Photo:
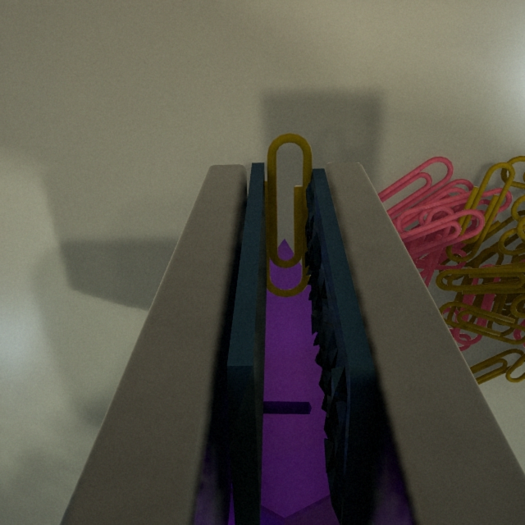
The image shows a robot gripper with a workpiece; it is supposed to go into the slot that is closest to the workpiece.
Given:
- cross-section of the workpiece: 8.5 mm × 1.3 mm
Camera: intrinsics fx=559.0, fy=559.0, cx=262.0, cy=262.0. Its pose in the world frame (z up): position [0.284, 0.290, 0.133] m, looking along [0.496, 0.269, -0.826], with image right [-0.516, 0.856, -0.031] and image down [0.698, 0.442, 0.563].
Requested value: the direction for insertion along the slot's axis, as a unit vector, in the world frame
[0.84, 0.53, 0.00]

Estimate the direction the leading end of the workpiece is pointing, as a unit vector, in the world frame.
[0.84, 0.54, 0.10]

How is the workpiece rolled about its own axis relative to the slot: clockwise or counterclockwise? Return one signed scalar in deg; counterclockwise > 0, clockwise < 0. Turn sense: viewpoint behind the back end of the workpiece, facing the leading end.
+1

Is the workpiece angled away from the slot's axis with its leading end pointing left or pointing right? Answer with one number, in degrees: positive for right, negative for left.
0

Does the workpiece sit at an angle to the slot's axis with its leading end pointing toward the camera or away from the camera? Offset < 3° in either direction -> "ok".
toward

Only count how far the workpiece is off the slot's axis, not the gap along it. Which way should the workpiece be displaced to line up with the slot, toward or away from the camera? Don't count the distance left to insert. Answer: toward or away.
toward

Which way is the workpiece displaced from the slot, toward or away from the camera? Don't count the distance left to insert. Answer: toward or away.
away

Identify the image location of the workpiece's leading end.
[286, 297]

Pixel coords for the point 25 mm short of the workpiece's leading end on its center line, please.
[285, 161]

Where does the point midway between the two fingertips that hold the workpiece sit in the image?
[285, 219]

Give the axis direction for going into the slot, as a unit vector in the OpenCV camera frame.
[0.02, 0.83, 0.56]

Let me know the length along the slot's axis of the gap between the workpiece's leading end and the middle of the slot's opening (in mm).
21 mm

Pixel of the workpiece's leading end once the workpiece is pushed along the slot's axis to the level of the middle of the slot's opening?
[285, 380]

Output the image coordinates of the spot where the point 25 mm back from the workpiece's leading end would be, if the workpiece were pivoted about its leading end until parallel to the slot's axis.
[286, 167]
